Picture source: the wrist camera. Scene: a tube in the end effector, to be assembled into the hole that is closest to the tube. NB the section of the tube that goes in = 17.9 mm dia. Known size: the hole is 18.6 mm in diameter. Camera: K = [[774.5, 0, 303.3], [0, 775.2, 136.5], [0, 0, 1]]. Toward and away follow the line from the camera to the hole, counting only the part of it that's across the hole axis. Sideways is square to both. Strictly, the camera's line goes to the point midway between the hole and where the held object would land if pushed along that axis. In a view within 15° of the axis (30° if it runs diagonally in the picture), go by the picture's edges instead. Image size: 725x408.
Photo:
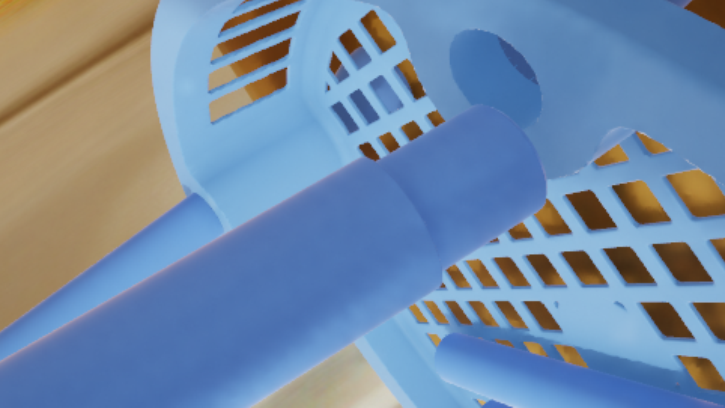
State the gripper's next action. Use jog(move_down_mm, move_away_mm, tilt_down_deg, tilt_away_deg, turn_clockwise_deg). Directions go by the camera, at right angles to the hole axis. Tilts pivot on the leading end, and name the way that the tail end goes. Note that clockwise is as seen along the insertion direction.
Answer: jog(-10.3, 6.0, 9, -7, 0)
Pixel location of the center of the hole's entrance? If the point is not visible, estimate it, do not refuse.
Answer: [493, 80]
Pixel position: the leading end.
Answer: [509, 155]
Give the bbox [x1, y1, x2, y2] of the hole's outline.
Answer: [449, 29, 541, 129]
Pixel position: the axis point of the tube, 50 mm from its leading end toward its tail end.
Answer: [210, 334]
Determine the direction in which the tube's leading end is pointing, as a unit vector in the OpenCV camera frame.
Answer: [0.85, -0.47, 0.24]
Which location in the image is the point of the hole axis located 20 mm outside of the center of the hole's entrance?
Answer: [407, 149]
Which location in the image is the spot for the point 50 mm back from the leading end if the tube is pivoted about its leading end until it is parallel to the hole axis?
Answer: [246, 382]
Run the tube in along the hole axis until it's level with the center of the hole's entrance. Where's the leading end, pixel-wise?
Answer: [555, 115]
